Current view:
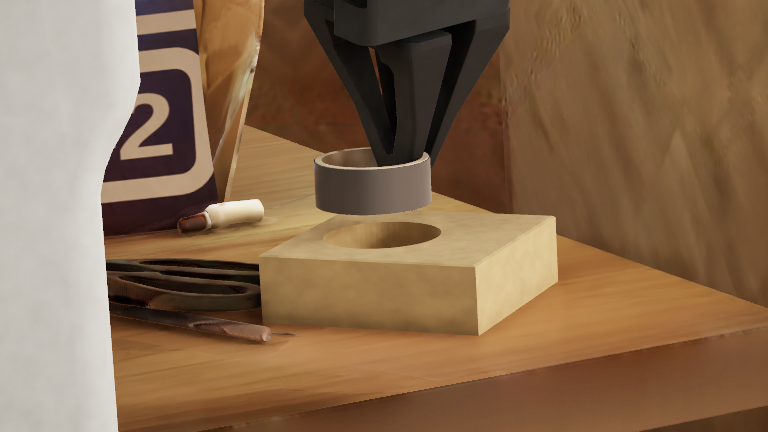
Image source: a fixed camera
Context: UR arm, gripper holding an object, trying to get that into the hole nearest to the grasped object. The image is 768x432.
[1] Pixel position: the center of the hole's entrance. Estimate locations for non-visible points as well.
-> (382, 235)
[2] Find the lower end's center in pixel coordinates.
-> (373, 203)
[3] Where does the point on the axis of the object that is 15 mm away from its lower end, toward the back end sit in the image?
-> (372, 165)
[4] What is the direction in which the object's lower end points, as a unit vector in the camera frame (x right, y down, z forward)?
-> [0.04, 0.98, 0.21]
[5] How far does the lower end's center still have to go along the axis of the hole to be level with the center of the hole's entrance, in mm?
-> 11.1 mm
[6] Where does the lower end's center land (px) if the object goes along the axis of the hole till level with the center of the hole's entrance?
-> (375, 231)
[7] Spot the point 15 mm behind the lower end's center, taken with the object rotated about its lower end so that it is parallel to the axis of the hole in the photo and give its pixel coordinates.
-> (371, 165)
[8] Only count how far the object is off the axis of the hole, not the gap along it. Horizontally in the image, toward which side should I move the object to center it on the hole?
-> The right.
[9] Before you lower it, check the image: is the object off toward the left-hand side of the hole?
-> Yes
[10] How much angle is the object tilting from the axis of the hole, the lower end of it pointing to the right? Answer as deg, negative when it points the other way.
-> -0.9
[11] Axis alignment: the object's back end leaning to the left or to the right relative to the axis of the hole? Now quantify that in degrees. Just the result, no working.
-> Right, 0.9°
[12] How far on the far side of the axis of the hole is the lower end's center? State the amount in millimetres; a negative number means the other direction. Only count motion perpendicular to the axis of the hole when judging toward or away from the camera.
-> 6.2
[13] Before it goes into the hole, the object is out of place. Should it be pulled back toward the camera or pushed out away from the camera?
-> Pulled back
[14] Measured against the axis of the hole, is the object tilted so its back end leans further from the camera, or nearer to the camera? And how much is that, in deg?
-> Further, 0.3°
